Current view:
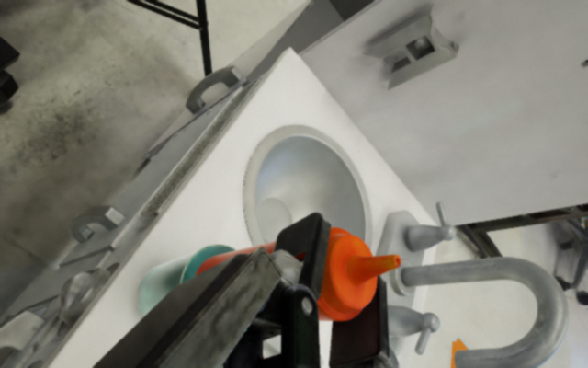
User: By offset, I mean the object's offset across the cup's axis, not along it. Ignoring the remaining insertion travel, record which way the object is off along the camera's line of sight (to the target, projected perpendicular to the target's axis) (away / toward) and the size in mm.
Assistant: Toward, 2.0 mm
